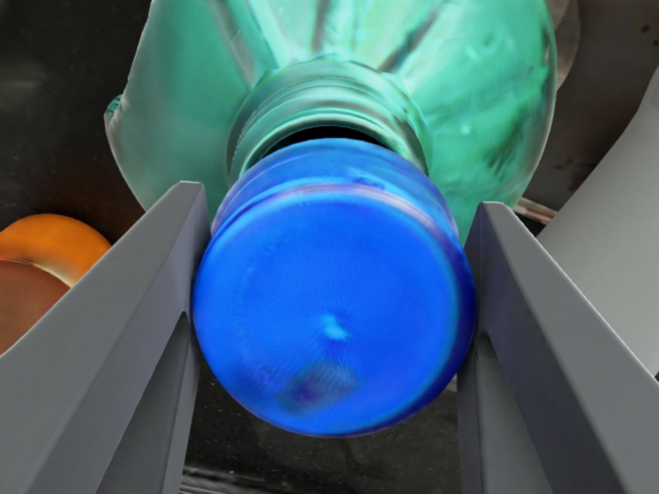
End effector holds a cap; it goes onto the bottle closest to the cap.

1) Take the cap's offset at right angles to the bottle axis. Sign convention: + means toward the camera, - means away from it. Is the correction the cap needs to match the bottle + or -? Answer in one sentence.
The correction is +.

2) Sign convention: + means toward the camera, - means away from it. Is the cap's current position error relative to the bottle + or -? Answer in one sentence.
The error is -.

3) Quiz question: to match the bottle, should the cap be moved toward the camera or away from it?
Toward it

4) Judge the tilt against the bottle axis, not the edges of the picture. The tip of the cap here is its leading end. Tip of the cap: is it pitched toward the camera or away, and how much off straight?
Away, 9°

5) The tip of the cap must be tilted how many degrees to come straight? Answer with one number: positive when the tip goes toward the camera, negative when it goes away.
+9°

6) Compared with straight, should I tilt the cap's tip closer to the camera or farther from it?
Closer to the camera.

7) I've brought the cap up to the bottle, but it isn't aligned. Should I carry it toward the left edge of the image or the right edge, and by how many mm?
The left edge, 0.6 mm
